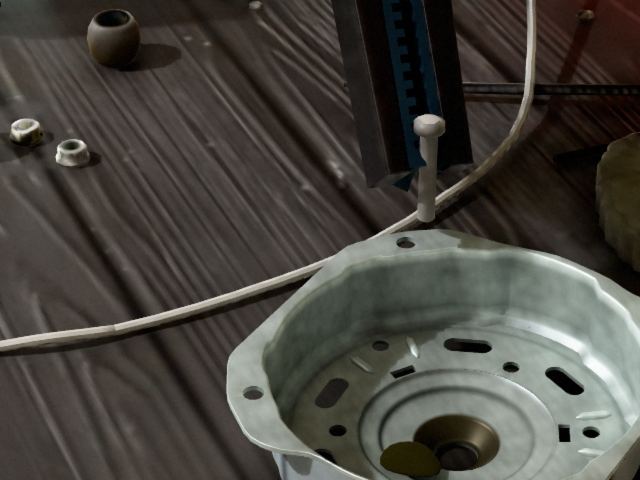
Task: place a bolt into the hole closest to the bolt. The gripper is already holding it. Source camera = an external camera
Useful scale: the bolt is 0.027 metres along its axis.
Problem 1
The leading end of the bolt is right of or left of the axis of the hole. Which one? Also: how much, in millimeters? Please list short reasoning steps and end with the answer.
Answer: Lower end at (425, 218), hole at (406, 242)
Gap along the axis ≈ 8.2 mm
Pushed straight in, it lands at (425, 247)
Its miss has a component of 19.2 px right
Scale that way ≈ 4.26 px/mm
Offset = 19.2 / 4.26 = 4.5 mm
=> 4.5 mm right

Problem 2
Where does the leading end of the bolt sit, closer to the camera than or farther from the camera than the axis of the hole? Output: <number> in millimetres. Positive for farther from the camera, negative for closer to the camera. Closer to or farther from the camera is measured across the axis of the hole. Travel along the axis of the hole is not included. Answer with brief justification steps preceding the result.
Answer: Lower end at (425, 218), hole at (406, 242)
Gap along the axis ≈ 8.2 mm
Pushed straight in, it lands at (425, 247)
Its miss has a component of 4.3 px closer to the camera
Scale that way ≈ 2.48 px/mm
Offset = 4.3 / 2.48 = 1.7 mm
=> -1.7

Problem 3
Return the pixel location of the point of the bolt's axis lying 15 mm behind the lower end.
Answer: (427, 165)

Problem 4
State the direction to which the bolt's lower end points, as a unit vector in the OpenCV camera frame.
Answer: [0.00, 0.81, 0.58]

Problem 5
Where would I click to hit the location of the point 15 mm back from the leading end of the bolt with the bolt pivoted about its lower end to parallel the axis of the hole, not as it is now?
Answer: (427, 165)

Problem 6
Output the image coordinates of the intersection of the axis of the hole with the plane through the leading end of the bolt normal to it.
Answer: (406, 214)
